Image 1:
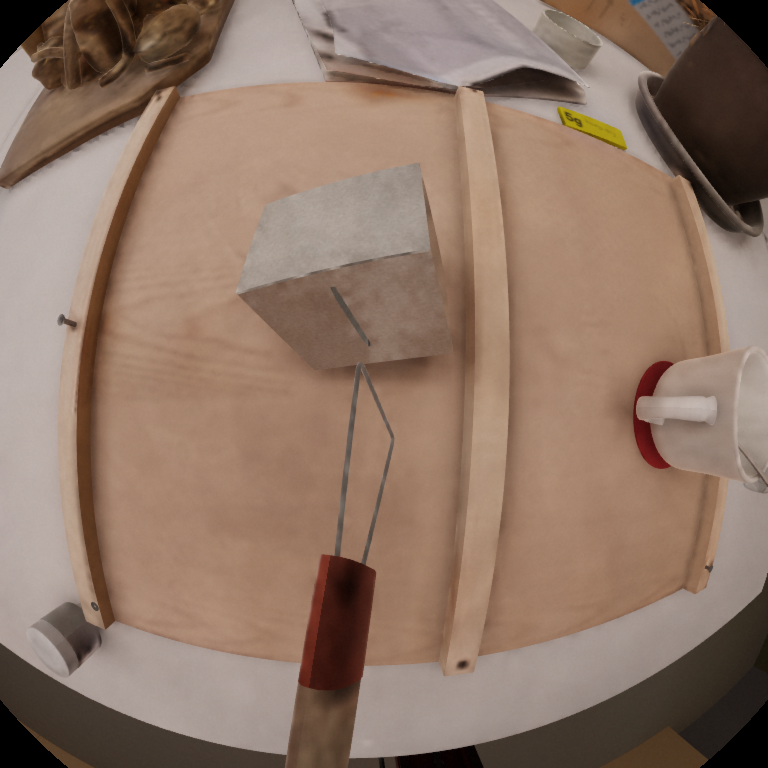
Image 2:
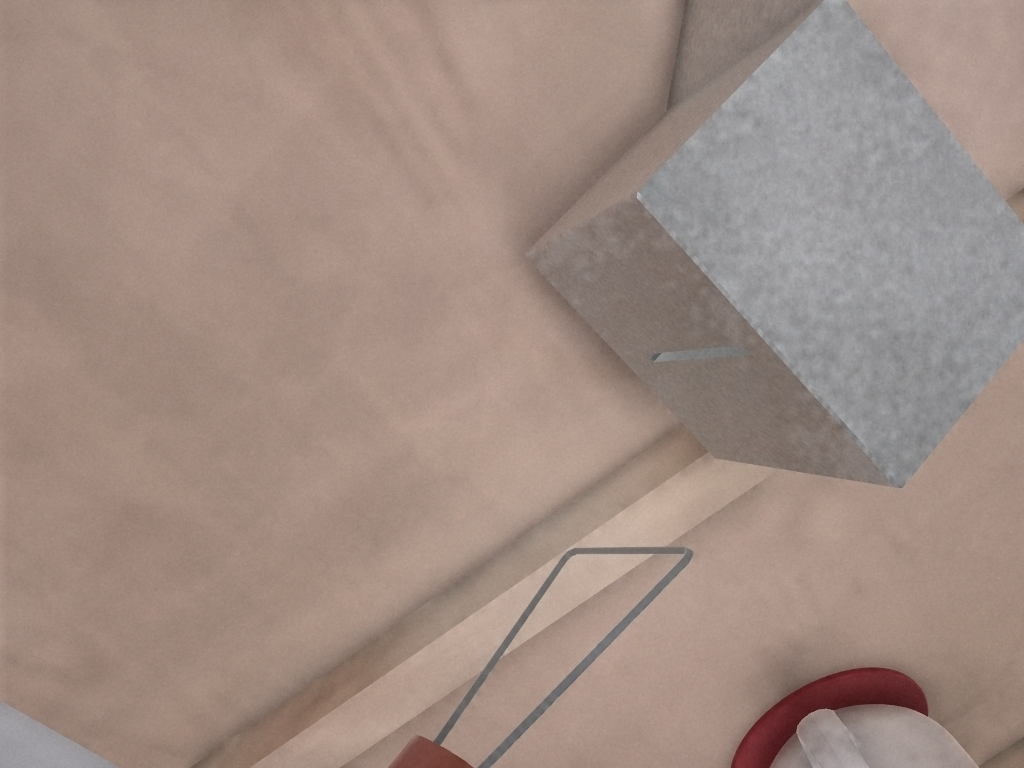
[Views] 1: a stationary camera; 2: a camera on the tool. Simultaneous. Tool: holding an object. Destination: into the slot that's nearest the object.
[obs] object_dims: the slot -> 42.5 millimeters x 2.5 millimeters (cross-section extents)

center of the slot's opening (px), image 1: [352, 320]
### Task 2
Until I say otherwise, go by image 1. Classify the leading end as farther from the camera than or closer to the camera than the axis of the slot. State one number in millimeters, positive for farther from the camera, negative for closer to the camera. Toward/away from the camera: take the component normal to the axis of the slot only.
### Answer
-12
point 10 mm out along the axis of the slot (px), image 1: [351, 342]
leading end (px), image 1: [379, 403]
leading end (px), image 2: [627, 547]
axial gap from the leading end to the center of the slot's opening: 38 mm
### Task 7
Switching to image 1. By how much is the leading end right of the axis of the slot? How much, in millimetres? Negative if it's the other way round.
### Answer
10
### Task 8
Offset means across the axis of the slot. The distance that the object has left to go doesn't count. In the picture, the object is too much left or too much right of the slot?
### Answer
Too much right
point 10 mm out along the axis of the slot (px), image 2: [660, 390]
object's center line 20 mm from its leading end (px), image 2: [563, 630]
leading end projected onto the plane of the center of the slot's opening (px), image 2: [756, 402]
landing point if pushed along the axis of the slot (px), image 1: [380, 302]
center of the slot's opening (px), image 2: [692, 354]
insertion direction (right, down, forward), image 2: [0.68, -0.71, 0.18]
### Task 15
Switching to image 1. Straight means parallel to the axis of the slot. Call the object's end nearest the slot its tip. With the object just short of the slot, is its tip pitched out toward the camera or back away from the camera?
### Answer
Back away from the camera
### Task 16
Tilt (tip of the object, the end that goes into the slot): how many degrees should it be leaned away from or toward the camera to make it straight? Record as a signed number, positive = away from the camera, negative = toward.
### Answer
-13.6°
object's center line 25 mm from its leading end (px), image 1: [366, 479]
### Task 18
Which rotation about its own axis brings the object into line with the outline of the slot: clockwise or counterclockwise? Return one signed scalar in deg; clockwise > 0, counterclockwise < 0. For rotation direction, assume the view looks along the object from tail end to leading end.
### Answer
-1.1
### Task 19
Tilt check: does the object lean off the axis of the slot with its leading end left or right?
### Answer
right
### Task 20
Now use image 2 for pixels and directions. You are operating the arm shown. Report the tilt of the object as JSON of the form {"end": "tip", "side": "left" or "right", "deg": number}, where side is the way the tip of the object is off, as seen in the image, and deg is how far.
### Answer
{"end": "tip", "side": "left", "deg": 2.4}
